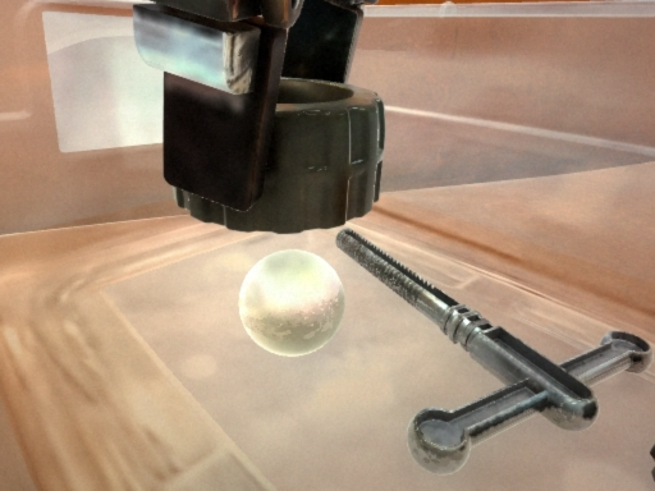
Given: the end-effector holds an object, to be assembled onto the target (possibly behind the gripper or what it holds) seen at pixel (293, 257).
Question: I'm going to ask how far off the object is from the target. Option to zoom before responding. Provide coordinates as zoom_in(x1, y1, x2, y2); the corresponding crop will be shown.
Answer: zoom_in(90, 40, 440, 390)
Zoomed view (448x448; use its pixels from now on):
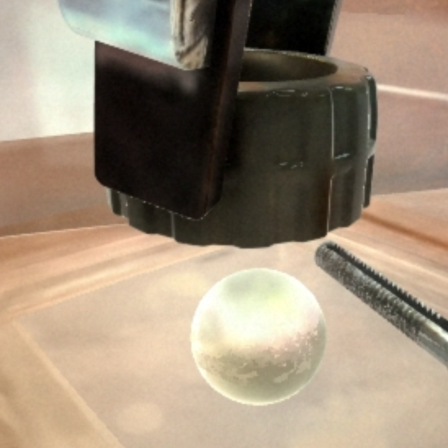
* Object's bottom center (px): x=242, y=193
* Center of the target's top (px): x=261, y=278
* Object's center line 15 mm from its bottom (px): x=241, y=131
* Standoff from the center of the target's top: 22.8 mm
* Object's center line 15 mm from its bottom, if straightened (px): x=242, y=131
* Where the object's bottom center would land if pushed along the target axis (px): x=241, y=276
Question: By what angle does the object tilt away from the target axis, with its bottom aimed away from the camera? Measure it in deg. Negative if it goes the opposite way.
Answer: 0
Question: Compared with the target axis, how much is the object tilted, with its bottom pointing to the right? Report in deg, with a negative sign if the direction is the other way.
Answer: 1
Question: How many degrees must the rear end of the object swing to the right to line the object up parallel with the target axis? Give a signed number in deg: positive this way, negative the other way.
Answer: 1
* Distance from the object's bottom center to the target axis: 5.1 mm
